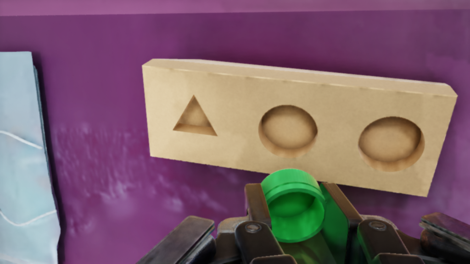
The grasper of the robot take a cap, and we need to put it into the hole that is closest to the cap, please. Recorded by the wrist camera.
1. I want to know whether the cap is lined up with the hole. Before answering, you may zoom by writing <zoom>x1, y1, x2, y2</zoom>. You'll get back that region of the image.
<zoom>220, 40, 430, 250</zoom>
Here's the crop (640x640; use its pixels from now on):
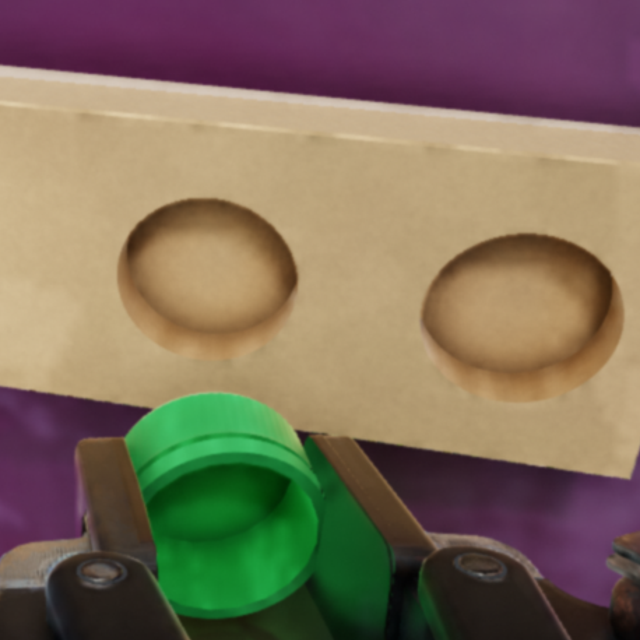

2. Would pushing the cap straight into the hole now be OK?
Not yet. Swing the cap's tail end 16.6° left, pivoting on its leading end. Move the cap 7 mm left and 14 mm towards the camera. Then push it straight in.

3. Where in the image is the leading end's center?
[204, 466]

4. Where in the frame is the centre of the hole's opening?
[205, 281]

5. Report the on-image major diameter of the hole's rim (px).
182 px

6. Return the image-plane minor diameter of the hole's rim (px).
160 px

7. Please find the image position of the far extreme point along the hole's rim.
[188, 357]

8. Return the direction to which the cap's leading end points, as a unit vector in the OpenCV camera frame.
[-0.05, -0.47, 0.88]

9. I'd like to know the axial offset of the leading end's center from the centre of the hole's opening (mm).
33 mm

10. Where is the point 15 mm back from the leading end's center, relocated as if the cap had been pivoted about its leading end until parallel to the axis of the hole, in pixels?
[192, 528]

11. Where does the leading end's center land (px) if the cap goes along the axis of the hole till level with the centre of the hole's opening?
[226, 358]
